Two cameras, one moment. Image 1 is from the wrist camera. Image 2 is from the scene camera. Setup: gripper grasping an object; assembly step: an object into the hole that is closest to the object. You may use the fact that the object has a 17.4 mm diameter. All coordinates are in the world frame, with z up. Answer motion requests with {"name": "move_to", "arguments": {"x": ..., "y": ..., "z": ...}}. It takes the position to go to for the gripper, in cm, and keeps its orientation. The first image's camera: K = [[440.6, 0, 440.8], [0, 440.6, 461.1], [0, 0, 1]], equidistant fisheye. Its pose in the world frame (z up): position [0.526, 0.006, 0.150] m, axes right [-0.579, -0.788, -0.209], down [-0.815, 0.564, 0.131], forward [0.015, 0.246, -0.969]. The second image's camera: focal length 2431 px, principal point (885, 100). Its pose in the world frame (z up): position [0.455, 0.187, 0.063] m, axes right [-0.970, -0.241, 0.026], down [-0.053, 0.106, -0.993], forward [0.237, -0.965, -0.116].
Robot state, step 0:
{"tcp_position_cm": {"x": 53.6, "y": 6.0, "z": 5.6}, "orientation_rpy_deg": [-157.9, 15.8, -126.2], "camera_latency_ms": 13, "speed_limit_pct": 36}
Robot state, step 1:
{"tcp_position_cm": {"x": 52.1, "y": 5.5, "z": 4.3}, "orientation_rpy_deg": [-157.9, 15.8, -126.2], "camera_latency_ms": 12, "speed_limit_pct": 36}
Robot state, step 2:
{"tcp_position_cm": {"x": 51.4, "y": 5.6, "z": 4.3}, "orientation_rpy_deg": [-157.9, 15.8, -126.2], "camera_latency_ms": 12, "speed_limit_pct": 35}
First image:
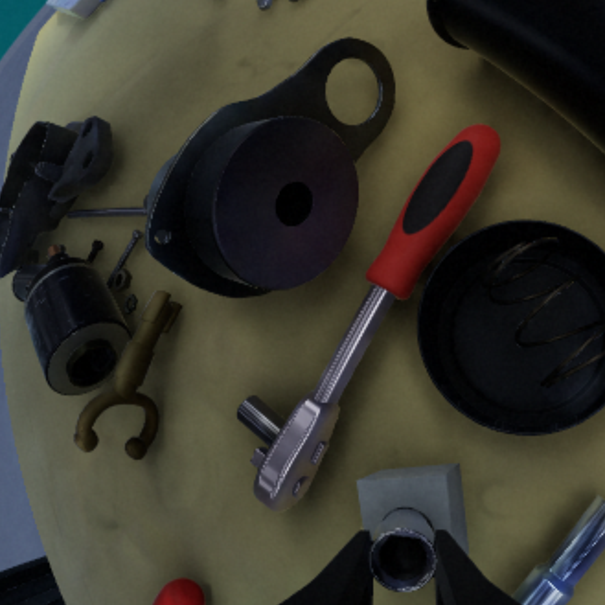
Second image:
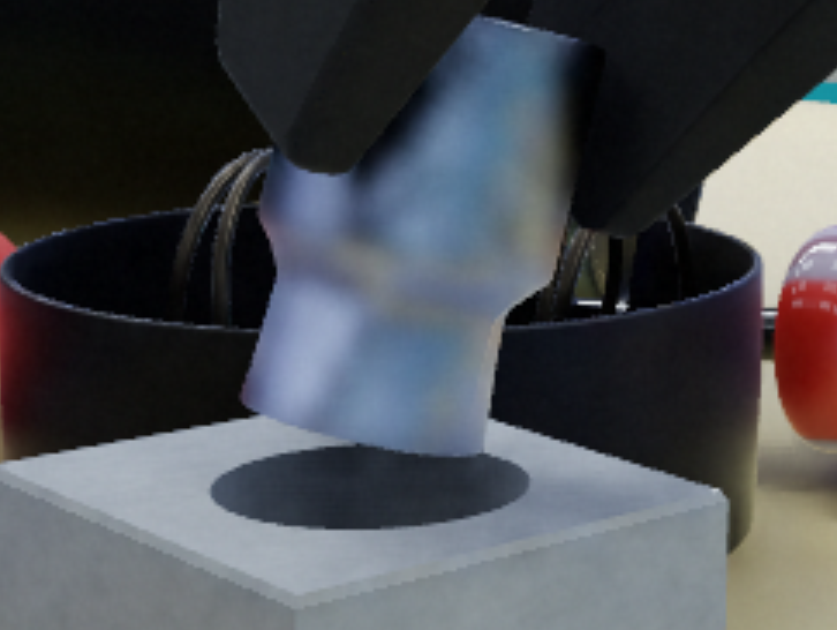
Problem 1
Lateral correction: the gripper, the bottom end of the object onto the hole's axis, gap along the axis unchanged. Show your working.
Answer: Now at {"x": 51.4, "y": 5.6, "z": 4.3}
Move by {"x": -0.1, "y": 0.2, "z": 0.0}
x: 51.4 - 0.1 = 51.3
y: 5.6 + 0.2 = 5.8
z: 4.3 + 0.0 = 4.3
=> {"name": "move_to", "arguments": {"x": 51.3, "y": 5.8, "z": 4.3}}
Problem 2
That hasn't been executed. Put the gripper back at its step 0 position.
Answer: {"name": "move_to", "arguments": {"x": 53.6, "y": 6.0, "z": 5.6}}
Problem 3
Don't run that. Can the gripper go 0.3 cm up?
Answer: {"name": "move_to", "arguments": {"x": 51.4, "y": 5.6, "z": 4.6}}
